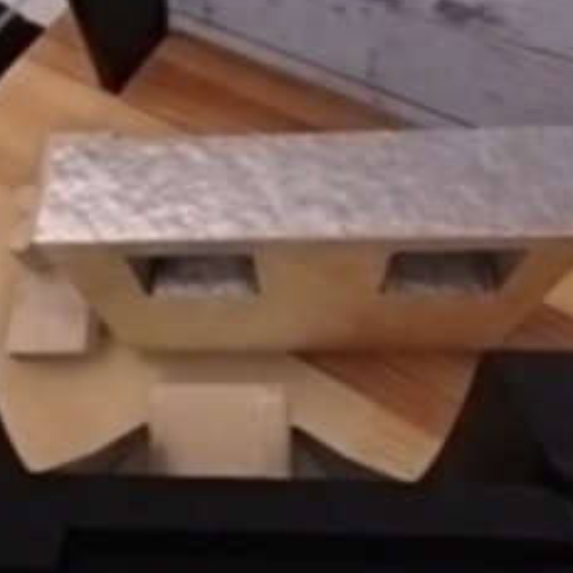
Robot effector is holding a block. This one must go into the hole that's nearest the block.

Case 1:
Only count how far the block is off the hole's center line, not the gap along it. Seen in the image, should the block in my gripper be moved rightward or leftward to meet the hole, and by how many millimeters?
Leftward, 8.0 mm
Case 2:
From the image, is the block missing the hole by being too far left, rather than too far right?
No
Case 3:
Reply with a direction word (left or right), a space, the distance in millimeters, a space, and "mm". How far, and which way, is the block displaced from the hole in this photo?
right 8.0 mm
